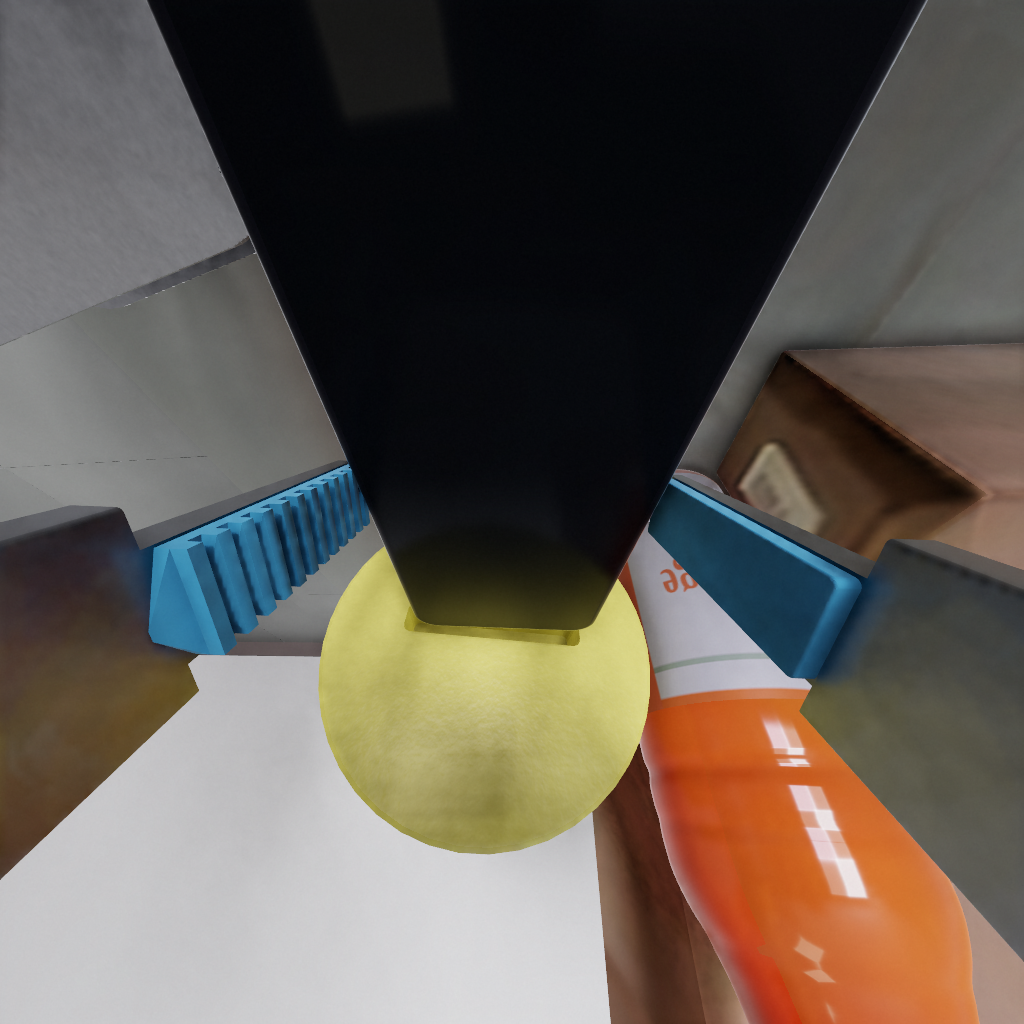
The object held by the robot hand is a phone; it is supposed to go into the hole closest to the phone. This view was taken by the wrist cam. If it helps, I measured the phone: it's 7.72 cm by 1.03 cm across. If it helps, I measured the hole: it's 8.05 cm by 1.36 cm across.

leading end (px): (504, 619)
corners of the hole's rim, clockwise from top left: (410, 602), (577, 618), (580, 646), (402, 630)
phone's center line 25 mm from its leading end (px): (505, 591)
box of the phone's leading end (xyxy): [429, 606, 578, 631]
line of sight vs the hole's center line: 23 degrees
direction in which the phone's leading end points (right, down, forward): [-0.03, 0.68, 0.73]
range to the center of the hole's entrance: 15.5 cm
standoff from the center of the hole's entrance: 5.0 mm
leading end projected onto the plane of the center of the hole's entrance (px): (503, 623)
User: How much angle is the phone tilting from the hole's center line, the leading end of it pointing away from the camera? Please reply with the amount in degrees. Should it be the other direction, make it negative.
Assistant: +1
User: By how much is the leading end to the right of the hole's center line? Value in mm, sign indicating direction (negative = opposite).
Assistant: +4.4
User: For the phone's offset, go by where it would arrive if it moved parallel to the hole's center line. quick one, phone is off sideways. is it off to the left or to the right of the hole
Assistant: to the right
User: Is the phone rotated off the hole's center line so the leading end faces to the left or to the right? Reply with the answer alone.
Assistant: right
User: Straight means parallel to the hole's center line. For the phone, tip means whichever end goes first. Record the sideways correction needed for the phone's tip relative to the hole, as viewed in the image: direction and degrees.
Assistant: Left, 4°
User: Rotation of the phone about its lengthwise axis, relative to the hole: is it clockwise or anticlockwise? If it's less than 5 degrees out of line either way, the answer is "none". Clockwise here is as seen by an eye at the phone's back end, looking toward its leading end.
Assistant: none
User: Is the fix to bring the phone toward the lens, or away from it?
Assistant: Toward the lens, 1.1 mm.
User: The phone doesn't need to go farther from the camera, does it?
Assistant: No, it doesn't.
